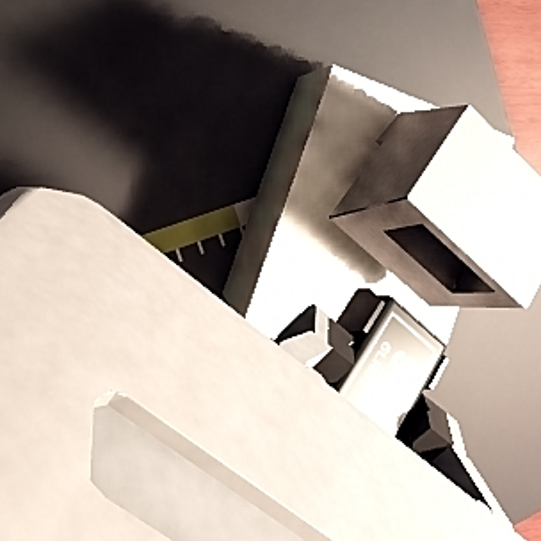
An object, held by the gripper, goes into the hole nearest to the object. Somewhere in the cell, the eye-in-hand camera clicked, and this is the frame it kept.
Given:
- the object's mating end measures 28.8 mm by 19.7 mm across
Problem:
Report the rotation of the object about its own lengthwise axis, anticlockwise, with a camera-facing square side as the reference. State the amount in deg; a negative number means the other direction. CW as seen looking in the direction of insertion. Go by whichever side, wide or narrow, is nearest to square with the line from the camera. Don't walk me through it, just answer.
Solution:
-29

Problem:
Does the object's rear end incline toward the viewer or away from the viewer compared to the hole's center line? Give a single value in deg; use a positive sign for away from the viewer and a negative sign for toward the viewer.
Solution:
-1

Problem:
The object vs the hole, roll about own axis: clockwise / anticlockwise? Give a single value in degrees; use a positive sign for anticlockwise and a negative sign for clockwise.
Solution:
-2

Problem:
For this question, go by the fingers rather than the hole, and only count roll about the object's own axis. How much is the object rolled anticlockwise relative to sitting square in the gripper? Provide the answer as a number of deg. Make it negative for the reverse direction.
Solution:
-2

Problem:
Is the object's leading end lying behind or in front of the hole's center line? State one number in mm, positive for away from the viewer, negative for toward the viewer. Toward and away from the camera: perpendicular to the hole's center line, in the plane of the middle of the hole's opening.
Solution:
0.4
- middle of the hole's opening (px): [437, 260]
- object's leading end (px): [404, 316]
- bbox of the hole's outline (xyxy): [382, 223, 496, 293]
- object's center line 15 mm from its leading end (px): [379, 358]
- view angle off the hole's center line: 68 degrees
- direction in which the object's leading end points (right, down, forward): [0.52, -0.73, 0.44]
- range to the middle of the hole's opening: 21.2 cm
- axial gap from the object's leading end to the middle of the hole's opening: 21.1 mm
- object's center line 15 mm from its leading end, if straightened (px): [378, 358]
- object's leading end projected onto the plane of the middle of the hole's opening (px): [438, 261]
